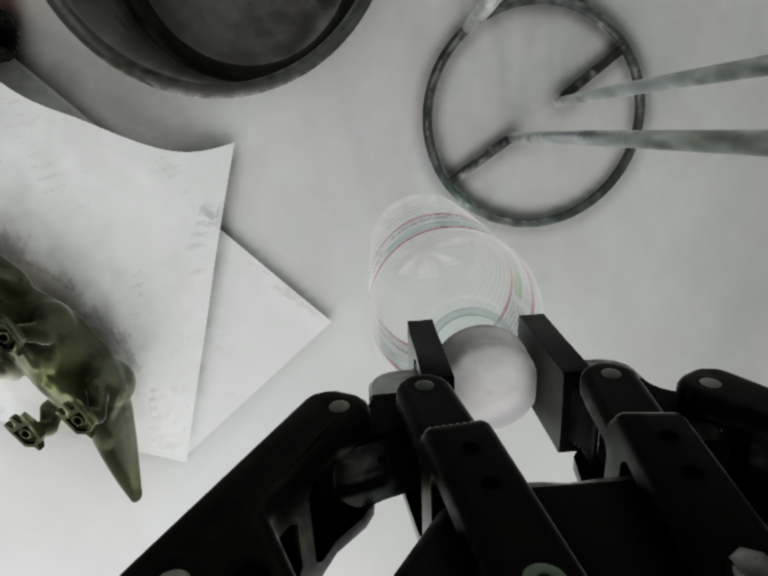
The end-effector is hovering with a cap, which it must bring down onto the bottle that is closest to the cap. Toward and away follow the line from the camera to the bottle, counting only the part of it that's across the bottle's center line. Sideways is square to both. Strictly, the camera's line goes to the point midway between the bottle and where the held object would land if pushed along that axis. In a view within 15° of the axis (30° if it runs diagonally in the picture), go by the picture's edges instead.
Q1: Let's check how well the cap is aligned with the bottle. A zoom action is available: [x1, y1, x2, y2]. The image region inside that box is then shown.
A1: [370, 250, 570, 450]
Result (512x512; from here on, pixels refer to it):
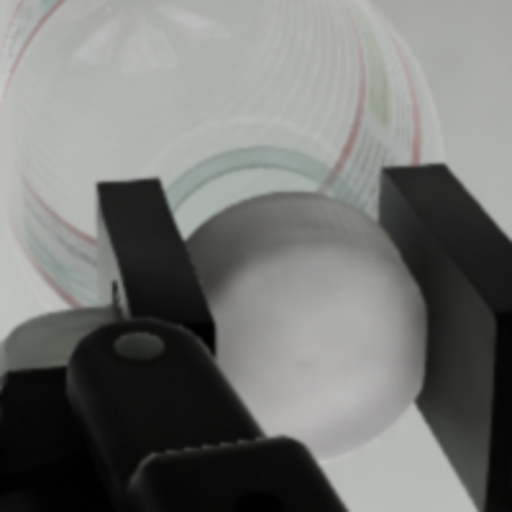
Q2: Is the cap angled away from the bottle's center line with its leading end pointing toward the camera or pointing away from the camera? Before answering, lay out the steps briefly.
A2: If it were straight, the cap would be seen about 25° from end-on
It's seen about 31° from end-on
Its back end leans 31 - 25 = 6° away from the camera, so its leading end points toward the camera
Final answer: Toward
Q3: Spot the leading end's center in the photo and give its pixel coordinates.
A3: (282, 307)
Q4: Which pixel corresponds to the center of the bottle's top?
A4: (258, 265)
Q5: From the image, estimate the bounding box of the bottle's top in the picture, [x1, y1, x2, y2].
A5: [138, 149, 378, 376]
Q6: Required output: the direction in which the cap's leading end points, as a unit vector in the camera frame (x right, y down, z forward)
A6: [-0.06, -0.34, 0.94]
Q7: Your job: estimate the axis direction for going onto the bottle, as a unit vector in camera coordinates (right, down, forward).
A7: [-0.02, -0.26, 0.97]
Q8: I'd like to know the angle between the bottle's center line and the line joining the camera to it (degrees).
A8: 24°
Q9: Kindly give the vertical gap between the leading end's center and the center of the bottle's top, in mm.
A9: 12.9 mm
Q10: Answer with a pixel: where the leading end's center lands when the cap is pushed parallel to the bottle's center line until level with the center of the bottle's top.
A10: (262, 263)
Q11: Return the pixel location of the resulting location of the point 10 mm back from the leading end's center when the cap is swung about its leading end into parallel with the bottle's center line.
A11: (300, 345)
